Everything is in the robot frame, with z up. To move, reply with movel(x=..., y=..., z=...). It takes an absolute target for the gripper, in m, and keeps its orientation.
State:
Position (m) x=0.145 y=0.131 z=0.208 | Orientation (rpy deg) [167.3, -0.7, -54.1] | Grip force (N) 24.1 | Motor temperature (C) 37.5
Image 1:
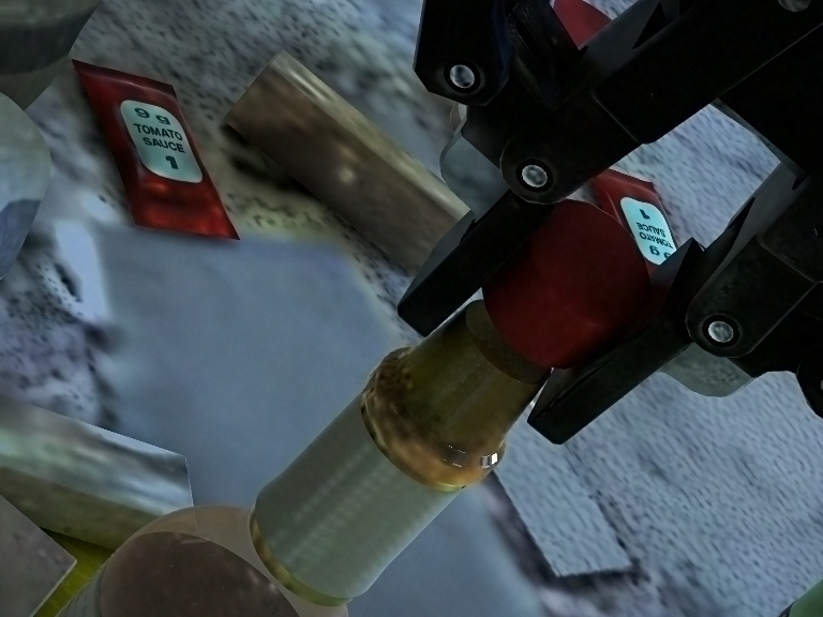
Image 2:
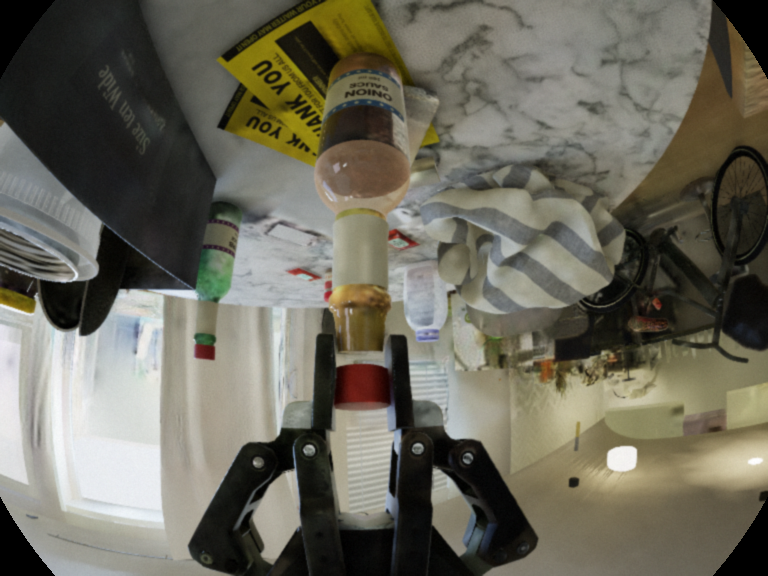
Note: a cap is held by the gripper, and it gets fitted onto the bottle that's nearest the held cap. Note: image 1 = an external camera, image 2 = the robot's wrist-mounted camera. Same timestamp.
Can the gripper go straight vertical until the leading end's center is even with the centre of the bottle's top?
movel(x=0.145, y=0.131, z=0.200)
